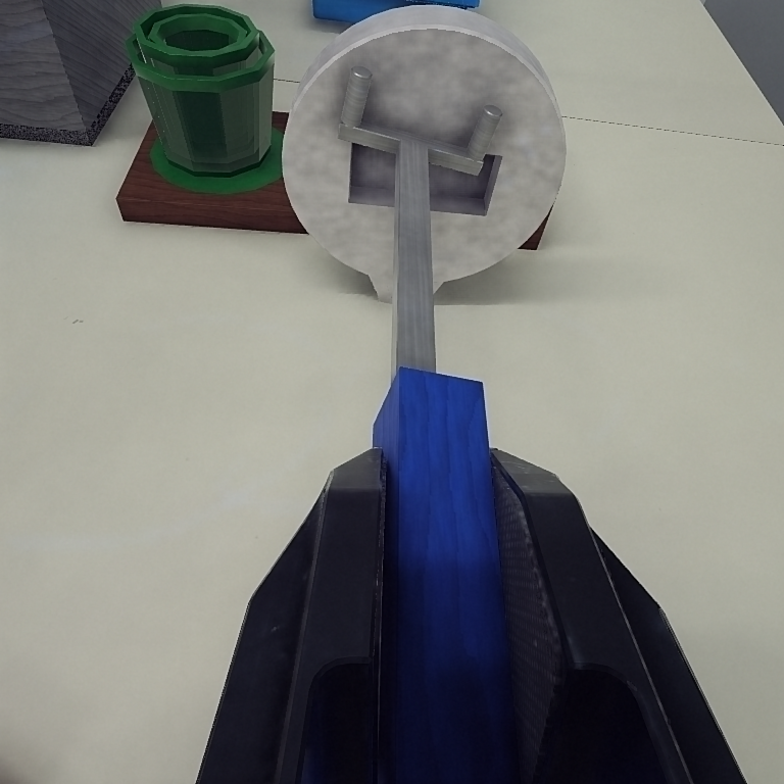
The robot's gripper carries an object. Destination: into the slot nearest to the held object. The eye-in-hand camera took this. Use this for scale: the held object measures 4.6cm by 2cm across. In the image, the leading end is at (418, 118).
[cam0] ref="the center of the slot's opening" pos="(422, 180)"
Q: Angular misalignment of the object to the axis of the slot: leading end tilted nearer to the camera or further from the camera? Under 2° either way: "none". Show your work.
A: If it were straight, the object would be seen about 28° from end-on
It's seen about 28° from end-on
Its tail end leans 28 - 28 = 0°
=> none
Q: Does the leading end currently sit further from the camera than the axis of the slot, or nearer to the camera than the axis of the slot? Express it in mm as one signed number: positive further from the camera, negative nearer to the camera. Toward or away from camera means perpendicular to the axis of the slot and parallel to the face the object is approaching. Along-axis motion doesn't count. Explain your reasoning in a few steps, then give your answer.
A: Leading end at (418, 118), slot at (422, 180)
Gap along the axis ≈ 1.8 mm
Pushed straight in, it lands at (418, 115)
Its miss has a component of 65.0 px nearer to the camera
Scale that way ≈ 2.9 px/mm
Offset = 65.0 / 2.9 = 22.4 mm
=> -22.4
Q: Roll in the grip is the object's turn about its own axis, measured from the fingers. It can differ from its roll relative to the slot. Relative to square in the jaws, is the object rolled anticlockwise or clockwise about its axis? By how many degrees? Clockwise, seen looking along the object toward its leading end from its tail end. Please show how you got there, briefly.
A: Across its leading end, its midline runs from (345, 97) to (488, 138)
Square in the fingers, that would run from (343, 116) to (494, 120)
So it's rolled about 15° clockwise
=> clockwise, 15°
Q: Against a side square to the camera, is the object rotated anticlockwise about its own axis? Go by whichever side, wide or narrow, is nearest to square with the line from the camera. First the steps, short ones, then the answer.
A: Across its leading end, its midline runs from (345, 97) to (488, 138)
Square to the camera, that would run from (344, 121) to (494, 114)
So it's rolled about 19° clockwise
=> no
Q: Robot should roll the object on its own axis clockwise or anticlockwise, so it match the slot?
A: anticlockwise
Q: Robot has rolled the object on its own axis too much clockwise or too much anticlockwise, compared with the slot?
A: clockwise
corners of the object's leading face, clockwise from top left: (352, 63), (502, 107), (476, 166), (338, 128)
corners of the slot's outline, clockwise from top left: (351, 139), (503, 155), (486, 216), (348, 202)
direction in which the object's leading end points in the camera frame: [0.02, -0.80, 0.60]
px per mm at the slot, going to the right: 3.0
